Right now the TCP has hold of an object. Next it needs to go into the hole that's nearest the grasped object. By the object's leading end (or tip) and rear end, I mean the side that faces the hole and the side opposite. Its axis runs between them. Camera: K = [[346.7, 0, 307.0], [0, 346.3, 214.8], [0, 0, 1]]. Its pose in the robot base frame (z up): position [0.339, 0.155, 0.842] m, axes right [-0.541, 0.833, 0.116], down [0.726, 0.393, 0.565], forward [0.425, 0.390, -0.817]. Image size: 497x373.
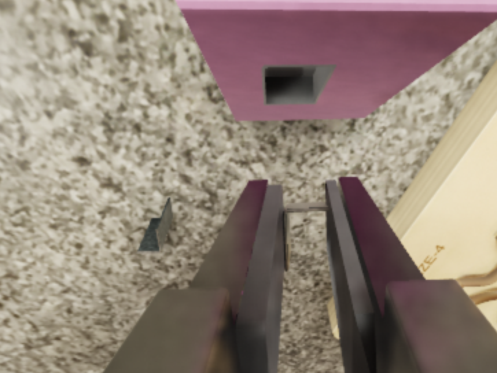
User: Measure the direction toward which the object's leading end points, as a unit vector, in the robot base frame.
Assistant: [-0.74, -0.45, -0.50]

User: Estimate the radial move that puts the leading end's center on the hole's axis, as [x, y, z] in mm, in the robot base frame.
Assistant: [2.9, 0.8, -5.0]

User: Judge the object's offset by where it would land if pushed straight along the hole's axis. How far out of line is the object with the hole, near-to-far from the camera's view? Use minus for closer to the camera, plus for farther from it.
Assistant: -6 mm

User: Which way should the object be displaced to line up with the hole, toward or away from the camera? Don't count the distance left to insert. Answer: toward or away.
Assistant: away

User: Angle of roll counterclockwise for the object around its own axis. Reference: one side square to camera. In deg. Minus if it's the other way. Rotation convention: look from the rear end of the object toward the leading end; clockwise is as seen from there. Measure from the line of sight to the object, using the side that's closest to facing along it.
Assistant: -1

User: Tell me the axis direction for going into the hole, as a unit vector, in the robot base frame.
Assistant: [-0.73, -0.46, -0.50]

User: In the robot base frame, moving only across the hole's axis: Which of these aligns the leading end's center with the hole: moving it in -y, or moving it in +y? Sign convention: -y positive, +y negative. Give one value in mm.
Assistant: -1

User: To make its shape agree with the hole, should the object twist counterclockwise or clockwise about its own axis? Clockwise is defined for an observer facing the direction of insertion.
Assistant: clockwise
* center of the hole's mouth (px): [293, 88]
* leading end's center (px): [305, 204]
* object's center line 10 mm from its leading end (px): [307, 249]
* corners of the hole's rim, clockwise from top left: [264, 67], [332, 67], [314, 103], [266, 104]
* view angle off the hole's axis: 75 deg
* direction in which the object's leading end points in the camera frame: [-0.04, -1.00, -0.08]
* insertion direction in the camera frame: [-0.04, -1.00, -0.08]
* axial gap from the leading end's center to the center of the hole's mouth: 27 mm
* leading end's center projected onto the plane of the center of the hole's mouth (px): [299, 80]
